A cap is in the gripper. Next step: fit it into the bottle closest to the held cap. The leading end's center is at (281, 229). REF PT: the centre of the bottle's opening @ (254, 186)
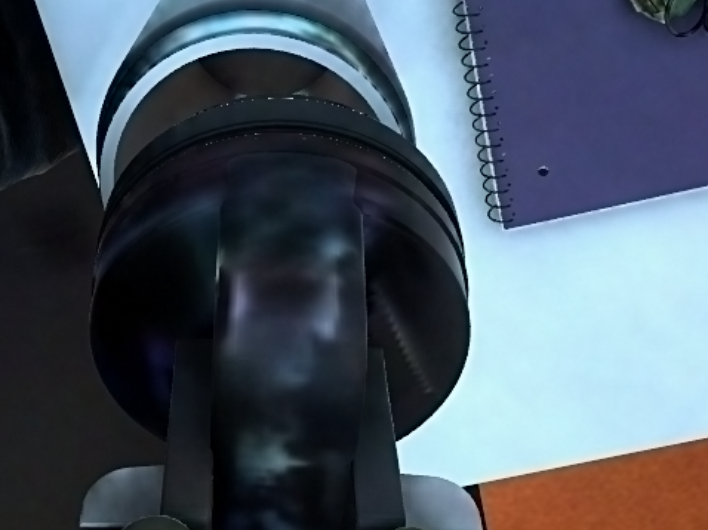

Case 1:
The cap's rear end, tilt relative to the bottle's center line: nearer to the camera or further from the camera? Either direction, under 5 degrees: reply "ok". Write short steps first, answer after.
Leading end at (281, 229)
50 mm back along its center line: (279, 398)
If it were straight, that would be at (281, 348)
The difference has a component of 53.6 px further from the camera
At about 4.78 px/mm, that's 53.6 / 4.78 = 11.2 mm
Its rear end leans asin(11.2 / 50) = 13° that way, so its leading end points nearer to the camera
Answer: Further
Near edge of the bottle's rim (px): (258, 46)
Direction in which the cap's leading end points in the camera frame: [-0.01, -0.59, 0.81]
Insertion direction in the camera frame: [-0.02, -0.39, 0.92]
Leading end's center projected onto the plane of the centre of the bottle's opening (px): (281, 186)
